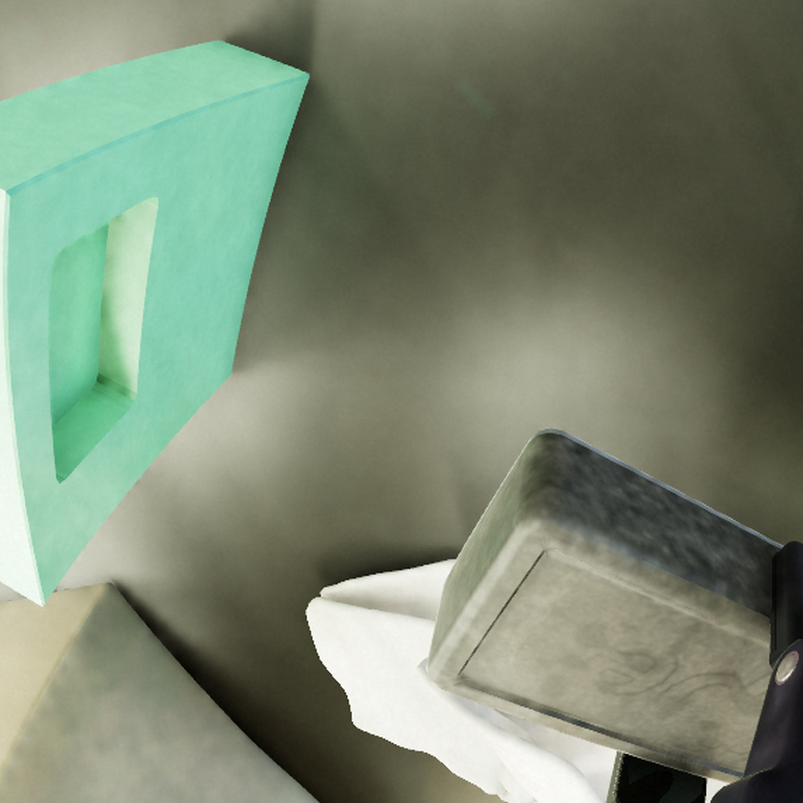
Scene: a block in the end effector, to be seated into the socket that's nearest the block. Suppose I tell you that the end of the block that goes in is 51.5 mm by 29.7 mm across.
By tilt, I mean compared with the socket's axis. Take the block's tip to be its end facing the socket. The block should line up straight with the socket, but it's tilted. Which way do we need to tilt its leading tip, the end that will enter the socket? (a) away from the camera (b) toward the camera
a
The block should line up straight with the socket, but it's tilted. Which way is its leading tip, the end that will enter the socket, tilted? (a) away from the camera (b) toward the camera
b
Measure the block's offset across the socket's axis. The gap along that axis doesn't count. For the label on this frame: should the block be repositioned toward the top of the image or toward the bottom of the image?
Top
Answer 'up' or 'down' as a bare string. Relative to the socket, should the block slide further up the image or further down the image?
up
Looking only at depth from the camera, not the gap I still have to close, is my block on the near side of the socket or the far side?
It's on the far side.
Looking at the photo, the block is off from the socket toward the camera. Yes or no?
No
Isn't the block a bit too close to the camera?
No
